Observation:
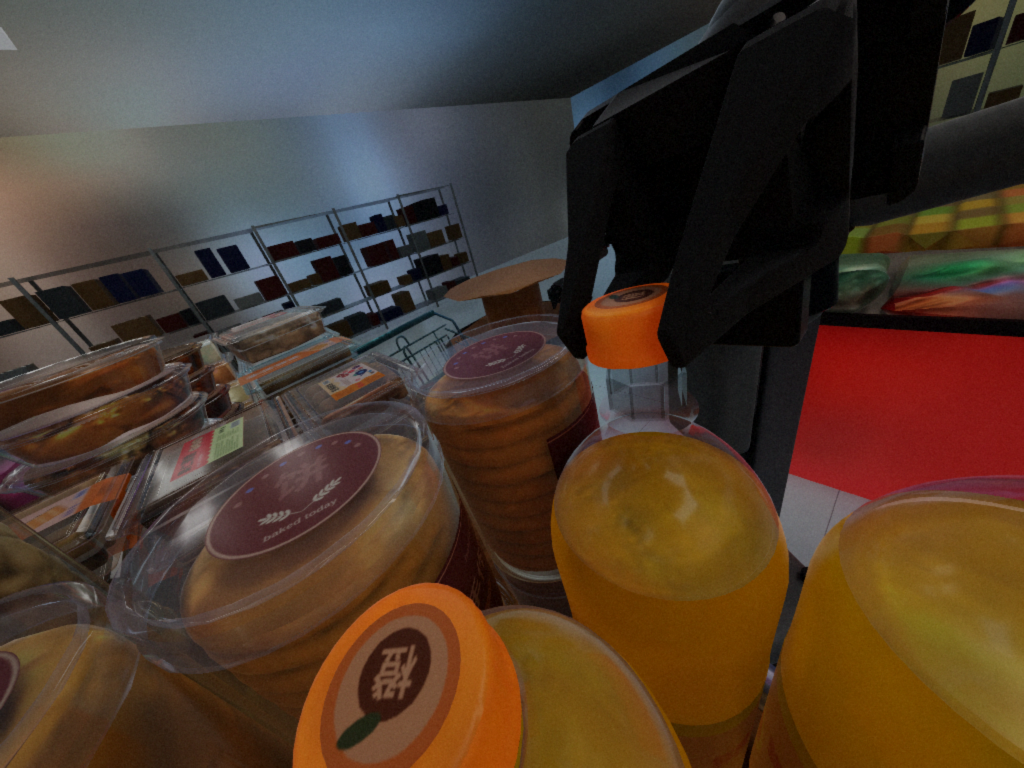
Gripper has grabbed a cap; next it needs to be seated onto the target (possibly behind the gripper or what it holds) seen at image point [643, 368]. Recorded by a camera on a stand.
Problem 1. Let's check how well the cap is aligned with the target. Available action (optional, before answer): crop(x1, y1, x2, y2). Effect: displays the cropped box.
crop(550, 280, 710, 440)
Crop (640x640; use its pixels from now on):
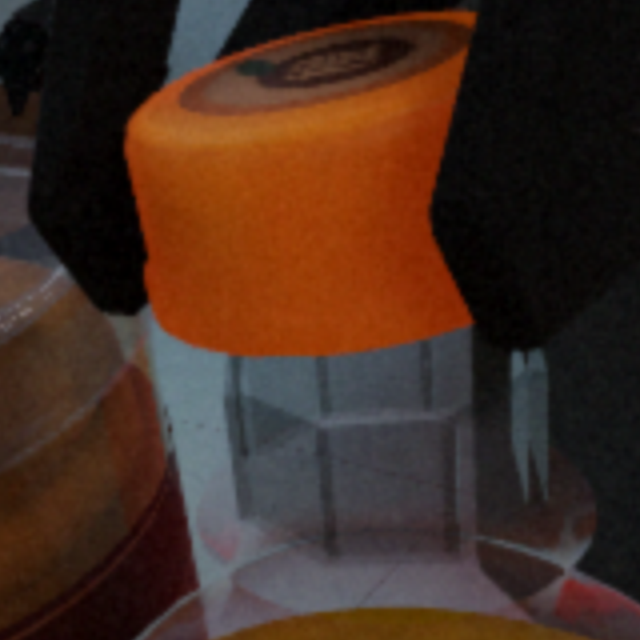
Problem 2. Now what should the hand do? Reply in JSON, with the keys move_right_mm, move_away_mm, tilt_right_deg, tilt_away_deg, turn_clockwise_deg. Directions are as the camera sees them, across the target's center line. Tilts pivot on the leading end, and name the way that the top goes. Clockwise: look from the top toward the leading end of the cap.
{"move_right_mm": 1.4, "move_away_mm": 2.1, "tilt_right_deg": 4, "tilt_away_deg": -3, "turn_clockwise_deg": 0}
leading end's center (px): (351, 267)
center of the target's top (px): (375, 354)
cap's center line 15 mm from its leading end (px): (322, 84)
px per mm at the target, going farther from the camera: 5.8
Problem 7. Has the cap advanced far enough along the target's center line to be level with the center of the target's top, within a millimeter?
no
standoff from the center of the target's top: 9 mm
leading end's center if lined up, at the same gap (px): (369, 254)
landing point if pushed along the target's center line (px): (358, 368)
